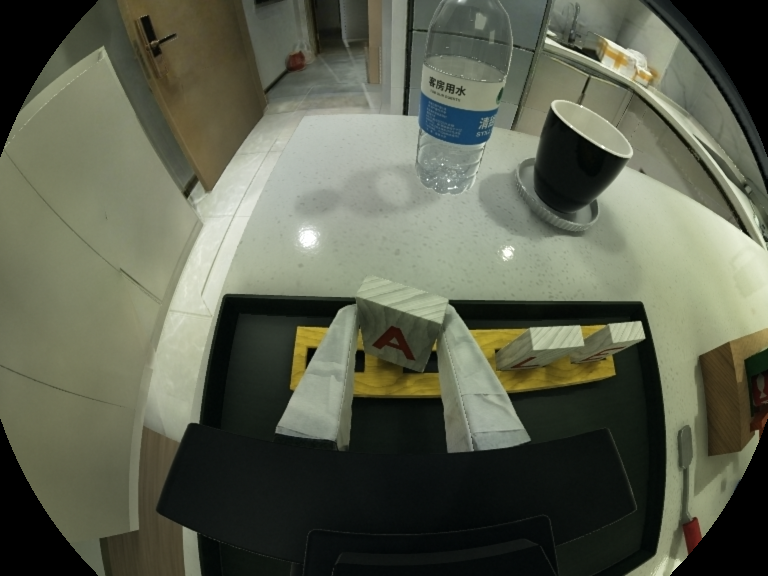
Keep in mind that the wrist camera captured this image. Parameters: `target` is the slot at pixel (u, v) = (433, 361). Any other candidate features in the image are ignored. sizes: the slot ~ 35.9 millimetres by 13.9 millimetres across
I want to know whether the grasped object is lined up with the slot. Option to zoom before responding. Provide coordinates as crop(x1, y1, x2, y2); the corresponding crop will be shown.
crop(270, 230, 490, 450)
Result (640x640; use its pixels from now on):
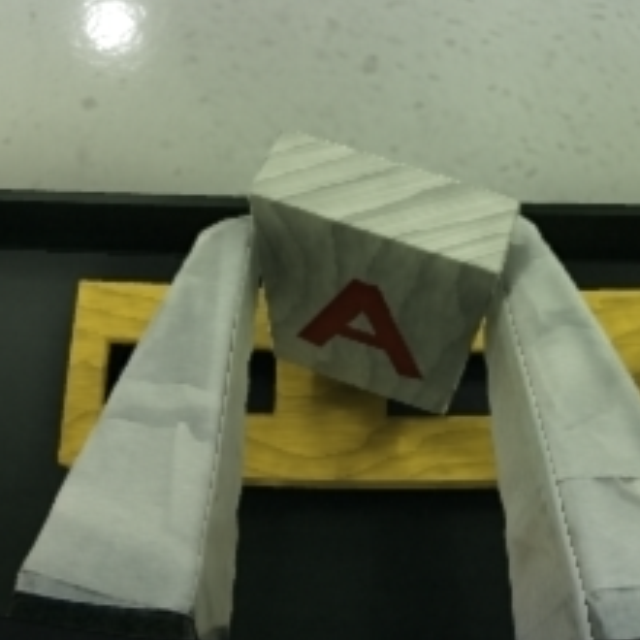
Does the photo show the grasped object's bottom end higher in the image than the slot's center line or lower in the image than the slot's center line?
higher
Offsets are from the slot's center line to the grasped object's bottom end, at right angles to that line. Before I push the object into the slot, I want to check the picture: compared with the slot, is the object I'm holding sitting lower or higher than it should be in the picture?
higher
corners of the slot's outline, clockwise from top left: [385, 349], [558, 348], [562, 415], [385, 418]
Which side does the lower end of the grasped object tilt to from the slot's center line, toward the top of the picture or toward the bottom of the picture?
down
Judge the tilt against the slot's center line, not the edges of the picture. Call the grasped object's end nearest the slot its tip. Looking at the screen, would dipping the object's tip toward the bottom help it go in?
No
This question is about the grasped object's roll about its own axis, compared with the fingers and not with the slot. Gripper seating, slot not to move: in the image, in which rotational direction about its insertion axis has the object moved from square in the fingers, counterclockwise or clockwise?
Clockwise
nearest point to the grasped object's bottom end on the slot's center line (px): [485, 369]
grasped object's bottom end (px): [367, 360]
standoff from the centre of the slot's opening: 0.0124 m
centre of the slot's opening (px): [474, 383]
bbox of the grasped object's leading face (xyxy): [271, 304, 463, 417]
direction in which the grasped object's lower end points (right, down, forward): [0.00, 0.58, 0.81]
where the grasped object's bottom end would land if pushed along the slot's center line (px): [365, 374]
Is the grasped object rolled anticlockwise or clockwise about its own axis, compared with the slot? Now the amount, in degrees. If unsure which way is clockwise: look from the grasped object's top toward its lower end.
clockwise, 19.8 degrees
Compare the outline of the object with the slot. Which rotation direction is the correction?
Counterclockwise
